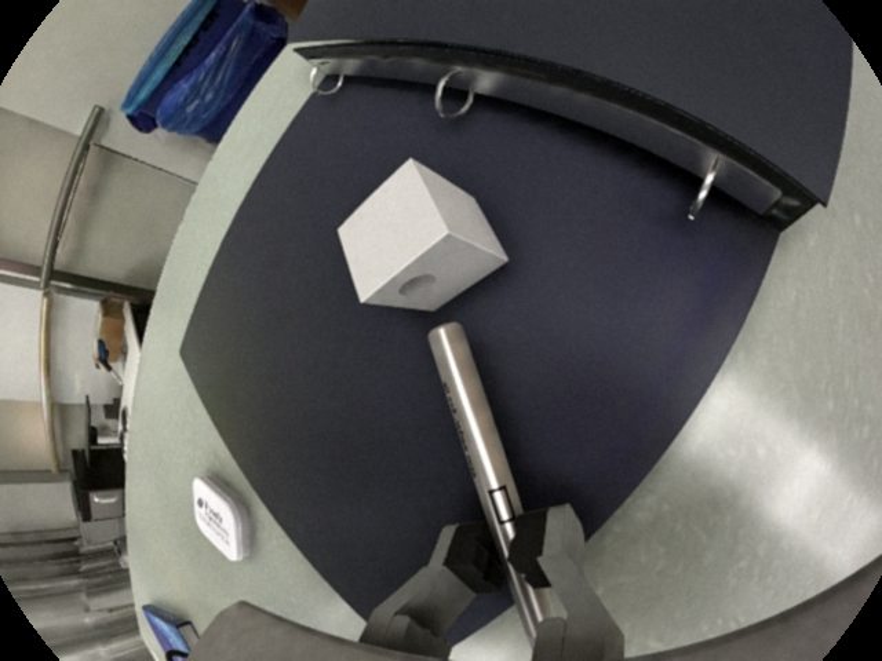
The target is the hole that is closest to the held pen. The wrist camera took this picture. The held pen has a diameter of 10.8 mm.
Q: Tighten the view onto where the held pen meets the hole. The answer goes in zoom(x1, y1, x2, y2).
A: zoom(340, 200, 550, 410)
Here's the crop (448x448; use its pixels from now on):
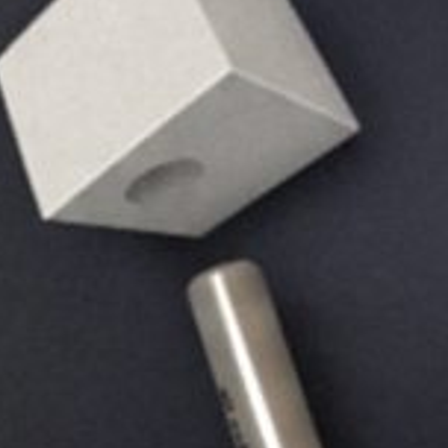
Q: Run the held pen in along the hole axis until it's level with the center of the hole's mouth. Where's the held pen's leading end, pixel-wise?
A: (178, 172)
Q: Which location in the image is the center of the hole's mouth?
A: (165, 182)
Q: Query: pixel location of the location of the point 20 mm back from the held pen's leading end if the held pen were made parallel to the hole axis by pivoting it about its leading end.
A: (277, 404)
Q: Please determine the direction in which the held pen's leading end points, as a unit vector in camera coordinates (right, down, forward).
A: [-0.30, -0.91, 0.28]
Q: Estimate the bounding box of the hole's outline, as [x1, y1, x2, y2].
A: [125, 158, 204, 204]
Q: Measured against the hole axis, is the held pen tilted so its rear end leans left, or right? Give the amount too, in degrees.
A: Left, 4.5°
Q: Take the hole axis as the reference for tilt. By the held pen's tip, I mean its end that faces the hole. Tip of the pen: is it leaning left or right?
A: Right.
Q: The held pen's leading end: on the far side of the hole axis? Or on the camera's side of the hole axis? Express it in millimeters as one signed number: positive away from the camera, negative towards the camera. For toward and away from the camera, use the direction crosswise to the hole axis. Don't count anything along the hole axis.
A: -1.6
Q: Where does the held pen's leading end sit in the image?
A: (221, 274)
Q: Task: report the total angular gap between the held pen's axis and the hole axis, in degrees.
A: 4.5°
